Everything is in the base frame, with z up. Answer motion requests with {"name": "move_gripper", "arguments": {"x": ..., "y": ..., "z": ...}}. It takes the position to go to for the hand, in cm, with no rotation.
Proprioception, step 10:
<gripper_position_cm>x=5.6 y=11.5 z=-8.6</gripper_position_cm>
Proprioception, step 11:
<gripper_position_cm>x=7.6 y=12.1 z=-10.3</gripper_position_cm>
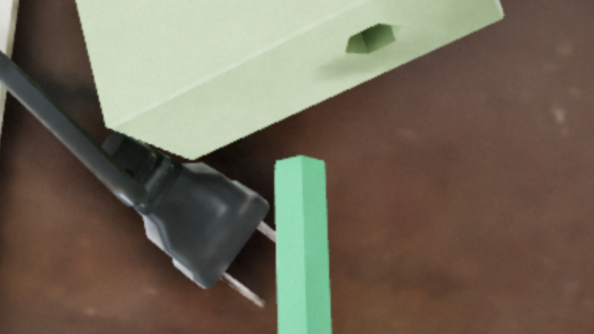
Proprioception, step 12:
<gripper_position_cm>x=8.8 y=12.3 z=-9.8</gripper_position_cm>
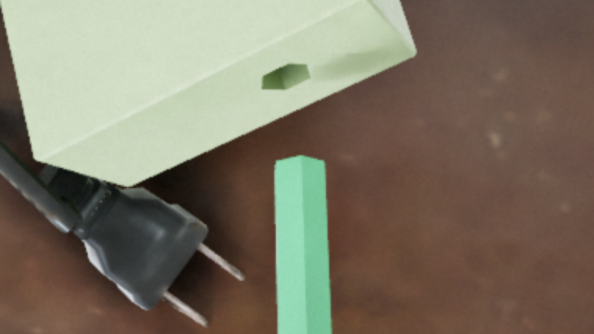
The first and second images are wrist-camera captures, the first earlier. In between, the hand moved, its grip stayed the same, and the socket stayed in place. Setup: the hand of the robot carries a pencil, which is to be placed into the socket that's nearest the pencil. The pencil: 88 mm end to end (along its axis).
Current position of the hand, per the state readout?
x=8.8 y=12.3 z=-9.8

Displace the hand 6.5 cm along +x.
{"name": "move_gripper", "arguments": {"x": 15.3, "y": 12.3, "z": -9.8}}

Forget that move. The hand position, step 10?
x=5.6 y=11.5 z=-8.6
